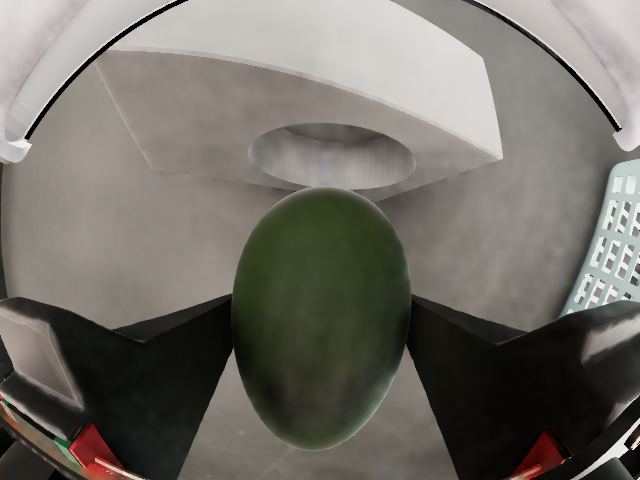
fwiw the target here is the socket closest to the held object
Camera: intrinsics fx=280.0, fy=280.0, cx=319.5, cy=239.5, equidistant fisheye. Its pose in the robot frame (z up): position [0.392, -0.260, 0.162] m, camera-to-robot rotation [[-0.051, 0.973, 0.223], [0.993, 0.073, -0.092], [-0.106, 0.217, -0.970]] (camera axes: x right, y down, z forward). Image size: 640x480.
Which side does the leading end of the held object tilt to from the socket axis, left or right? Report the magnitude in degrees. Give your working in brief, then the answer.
Leading end at (330, 190)
50 mm back along its center line: (319, 322)
If it were straight, that would be at (319, 322)
The difference has a component of 0.2 px left
At about 2.7 px/mm, that's 0.2 / 2.7 = 0.1 mm
Its rear end leans asin(0.1 / 50) = 0° that way
=> 0°
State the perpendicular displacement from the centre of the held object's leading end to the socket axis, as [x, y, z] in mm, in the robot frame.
[-1.9, 0.0, 5.4]
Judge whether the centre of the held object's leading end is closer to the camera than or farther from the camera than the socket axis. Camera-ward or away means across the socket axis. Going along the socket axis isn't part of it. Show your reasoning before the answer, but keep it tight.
Leading end at (330, 190), socket at (331, 164)
Gap along the axis ≈ 8.4 mm
Pushed straight in, it lands at (332, 170)
Its miss has a component of 5.4 px farther from the camera
Scale that way ≈ 0.94 px/mm
Offset = 5.4 / 0.94 = 5.7 mm
=> farther
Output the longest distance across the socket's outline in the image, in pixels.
168
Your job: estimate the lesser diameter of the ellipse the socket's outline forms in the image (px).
65
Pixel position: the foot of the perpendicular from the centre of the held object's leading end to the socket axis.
(330, 186)
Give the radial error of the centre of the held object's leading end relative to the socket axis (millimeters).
5.7
